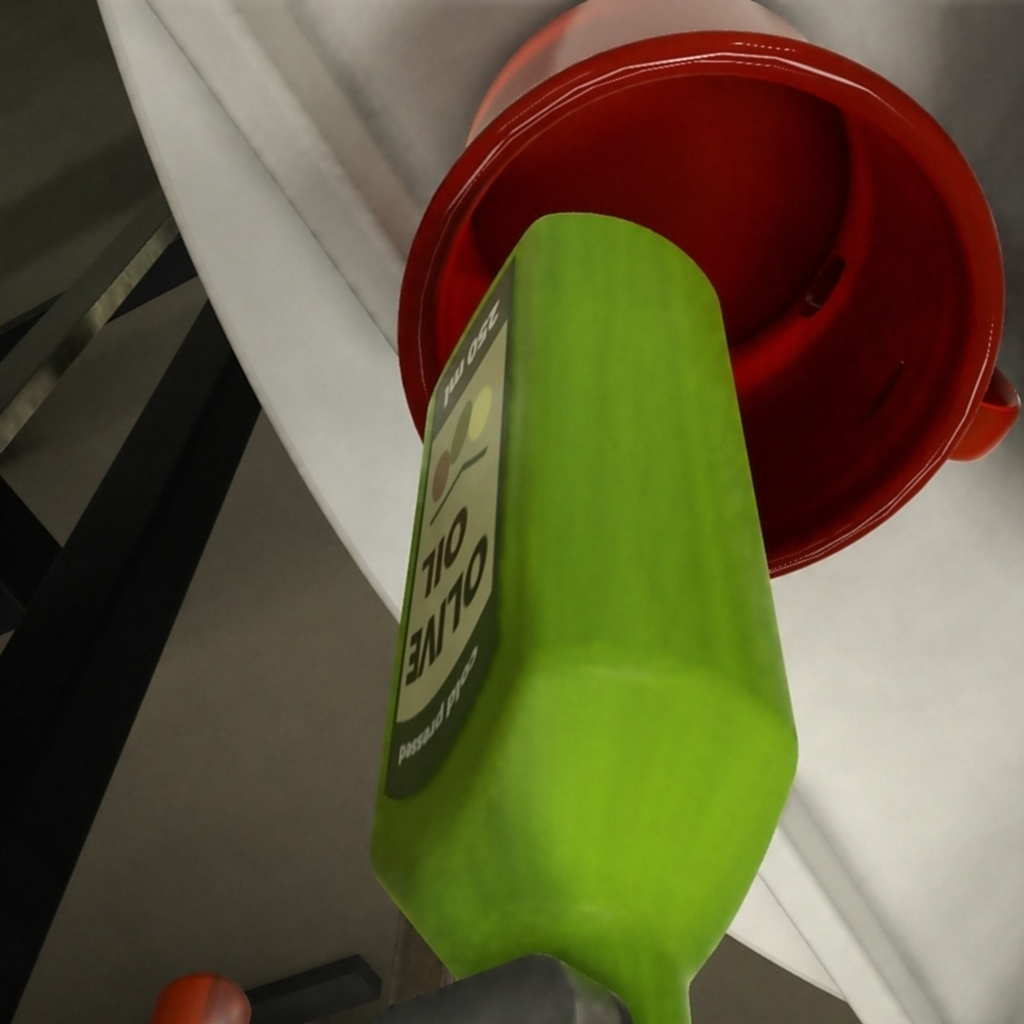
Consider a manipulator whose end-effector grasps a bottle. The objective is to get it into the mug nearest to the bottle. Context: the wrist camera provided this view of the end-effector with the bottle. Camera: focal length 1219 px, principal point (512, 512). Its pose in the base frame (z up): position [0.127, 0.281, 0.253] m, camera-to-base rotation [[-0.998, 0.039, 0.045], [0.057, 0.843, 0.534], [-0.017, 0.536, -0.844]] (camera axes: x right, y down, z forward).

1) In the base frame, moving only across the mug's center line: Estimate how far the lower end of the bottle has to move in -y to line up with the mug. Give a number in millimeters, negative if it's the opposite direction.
-7.4
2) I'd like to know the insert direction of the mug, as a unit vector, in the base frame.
[0.00, 0.00, -1.00]
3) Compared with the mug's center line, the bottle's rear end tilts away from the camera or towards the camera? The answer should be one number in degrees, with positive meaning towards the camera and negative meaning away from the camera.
-8
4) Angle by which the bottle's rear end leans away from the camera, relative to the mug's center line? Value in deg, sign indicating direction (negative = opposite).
8
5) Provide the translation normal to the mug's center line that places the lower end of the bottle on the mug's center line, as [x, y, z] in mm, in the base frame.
[-19.0, 7.4, 0.0]
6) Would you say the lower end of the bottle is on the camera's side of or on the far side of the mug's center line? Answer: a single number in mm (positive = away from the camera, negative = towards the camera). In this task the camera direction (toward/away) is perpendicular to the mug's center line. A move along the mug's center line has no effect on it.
-9.9
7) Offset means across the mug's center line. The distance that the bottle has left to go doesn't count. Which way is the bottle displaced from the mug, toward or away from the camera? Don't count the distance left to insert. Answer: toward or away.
toward
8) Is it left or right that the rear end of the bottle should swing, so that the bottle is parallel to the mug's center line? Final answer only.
Right
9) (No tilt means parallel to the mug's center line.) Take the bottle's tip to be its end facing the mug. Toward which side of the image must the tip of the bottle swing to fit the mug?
Left
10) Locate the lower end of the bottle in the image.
(567, 351)
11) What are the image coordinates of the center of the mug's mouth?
(693, 353)
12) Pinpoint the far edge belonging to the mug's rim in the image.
(721, 572)
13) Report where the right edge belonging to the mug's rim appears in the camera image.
(972, 306)
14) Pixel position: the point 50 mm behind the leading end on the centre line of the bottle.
(570, 606)
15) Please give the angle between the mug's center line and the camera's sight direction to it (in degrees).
26°
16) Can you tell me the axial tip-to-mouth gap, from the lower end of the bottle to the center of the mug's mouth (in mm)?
13.1 mm
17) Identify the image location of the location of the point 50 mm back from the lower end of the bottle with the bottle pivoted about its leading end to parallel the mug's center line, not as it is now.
(577, 553)
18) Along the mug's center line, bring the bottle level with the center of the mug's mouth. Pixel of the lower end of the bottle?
(565, 313)
